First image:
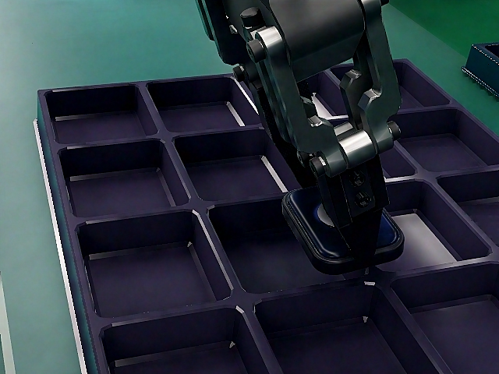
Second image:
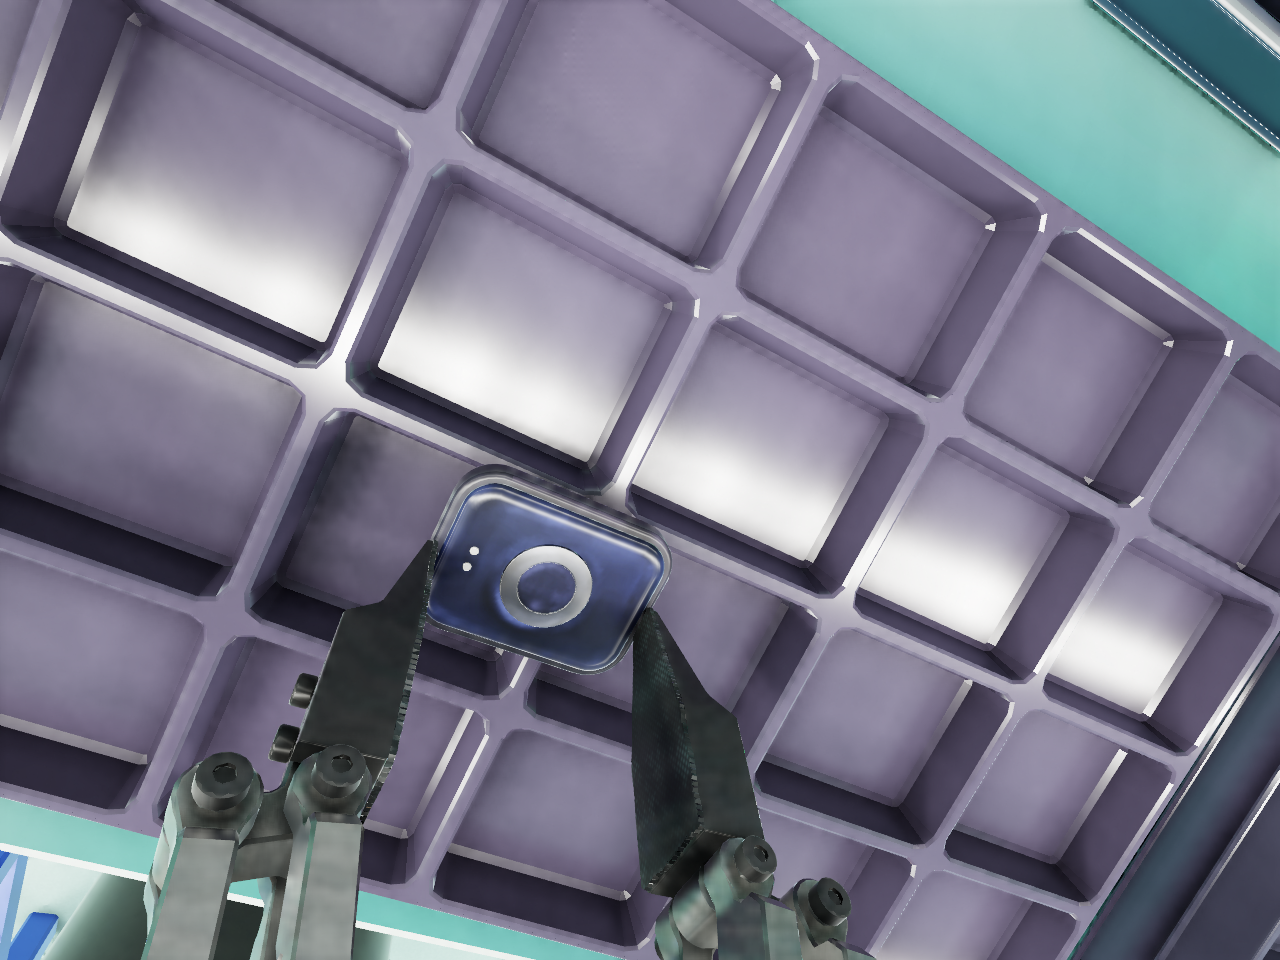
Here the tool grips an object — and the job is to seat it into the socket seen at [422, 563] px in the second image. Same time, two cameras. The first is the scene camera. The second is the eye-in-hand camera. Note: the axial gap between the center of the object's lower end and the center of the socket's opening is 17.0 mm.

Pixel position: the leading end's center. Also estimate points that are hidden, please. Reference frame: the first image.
(341, 231)
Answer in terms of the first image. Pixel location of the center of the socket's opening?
(283, 238)
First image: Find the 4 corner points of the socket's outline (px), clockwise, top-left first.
(203, 206), (314, 192), (372, 274), (245, 295)
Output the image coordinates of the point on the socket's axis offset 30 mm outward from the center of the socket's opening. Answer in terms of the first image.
(288, 181)
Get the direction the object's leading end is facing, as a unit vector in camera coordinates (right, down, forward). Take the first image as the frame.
[0.05, 0.81, 0.59]
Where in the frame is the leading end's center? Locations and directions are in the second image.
(543, 565)
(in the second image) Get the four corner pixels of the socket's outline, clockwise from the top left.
(330, 399), (597, 516), (502, 705), (237, 613)
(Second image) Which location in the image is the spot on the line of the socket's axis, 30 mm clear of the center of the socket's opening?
(410, 613)
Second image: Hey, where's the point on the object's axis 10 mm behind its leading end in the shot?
(546, 586)
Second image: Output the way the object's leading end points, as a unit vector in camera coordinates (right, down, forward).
[-0.18, -0.35, 0.92]
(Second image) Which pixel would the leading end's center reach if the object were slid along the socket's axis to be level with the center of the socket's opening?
(538, 542)
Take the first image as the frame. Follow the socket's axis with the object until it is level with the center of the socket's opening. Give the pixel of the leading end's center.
(337, 264)
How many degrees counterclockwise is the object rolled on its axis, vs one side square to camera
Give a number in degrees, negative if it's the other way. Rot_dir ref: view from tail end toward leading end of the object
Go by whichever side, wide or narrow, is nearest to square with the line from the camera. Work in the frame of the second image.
-33
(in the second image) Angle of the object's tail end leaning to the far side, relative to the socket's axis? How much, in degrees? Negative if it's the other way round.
+7
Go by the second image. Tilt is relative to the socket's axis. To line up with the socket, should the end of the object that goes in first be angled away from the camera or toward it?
away
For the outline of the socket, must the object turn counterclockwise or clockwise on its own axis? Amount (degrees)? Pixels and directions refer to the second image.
clockwise, 1°
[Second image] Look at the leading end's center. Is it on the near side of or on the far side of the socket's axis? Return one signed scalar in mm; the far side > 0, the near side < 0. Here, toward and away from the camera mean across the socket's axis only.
-6.0
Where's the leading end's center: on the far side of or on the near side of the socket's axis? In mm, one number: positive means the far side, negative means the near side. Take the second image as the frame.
-6.0
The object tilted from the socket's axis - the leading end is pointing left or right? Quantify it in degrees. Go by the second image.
0°
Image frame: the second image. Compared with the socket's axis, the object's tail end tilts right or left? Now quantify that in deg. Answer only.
0°
